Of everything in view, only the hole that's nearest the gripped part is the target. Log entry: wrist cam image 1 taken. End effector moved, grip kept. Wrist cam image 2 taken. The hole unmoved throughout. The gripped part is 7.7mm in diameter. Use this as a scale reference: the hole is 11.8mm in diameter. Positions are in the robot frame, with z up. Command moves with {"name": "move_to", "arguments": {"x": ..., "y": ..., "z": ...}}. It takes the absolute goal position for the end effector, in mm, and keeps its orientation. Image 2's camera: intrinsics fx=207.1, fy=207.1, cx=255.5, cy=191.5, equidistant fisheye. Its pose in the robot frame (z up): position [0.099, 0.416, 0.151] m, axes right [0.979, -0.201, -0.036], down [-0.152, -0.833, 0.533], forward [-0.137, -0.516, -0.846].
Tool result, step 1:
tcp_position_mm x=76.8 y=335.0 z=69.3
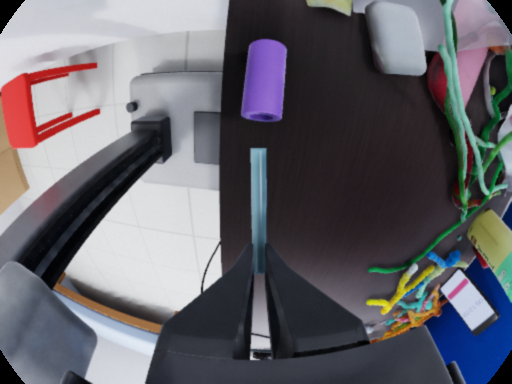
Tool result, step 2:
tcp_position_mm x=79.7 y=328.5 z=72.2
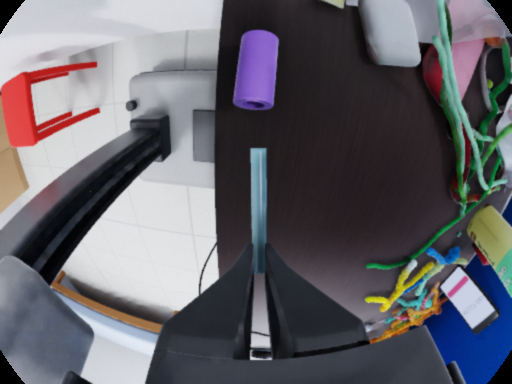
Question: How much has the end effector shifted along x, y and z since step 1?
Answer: x=2.9 y=-6.5 z=2.9
